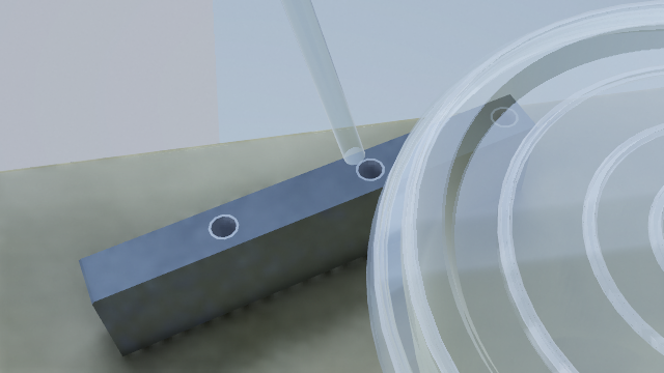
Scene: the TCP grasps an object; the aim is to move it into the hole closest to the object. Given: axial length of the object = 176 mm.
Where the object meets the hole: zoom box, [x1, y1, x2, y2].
[250, 70, 400, 220]
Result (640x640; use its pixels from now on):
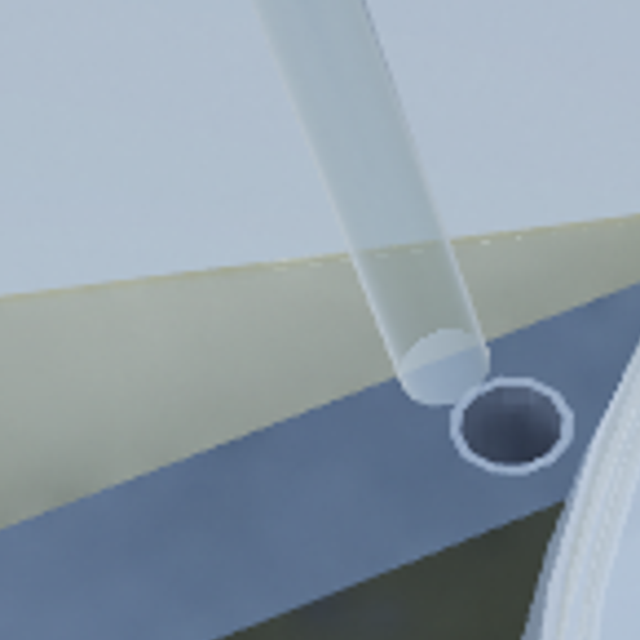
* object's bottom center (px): (444,367)
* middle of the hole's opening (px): (511,424)
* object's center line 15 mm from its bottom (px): (392,228)
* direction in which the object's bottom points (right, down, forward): [0.23, 0.53, 0.82]
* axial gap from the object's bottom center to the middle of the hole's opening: 4 mm
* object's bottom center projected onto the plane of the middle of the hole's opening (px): (445,404)
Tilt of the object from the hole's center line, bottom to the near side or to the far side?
far side
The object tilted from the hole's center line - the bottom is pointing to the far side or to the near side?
far side
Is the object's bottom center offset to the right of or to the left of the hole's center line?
left
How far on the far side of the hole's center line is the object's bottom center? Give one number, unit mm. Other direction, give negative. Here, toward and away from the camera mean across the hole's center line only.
2
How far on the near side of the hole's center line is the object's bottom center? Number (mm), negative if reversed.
-2
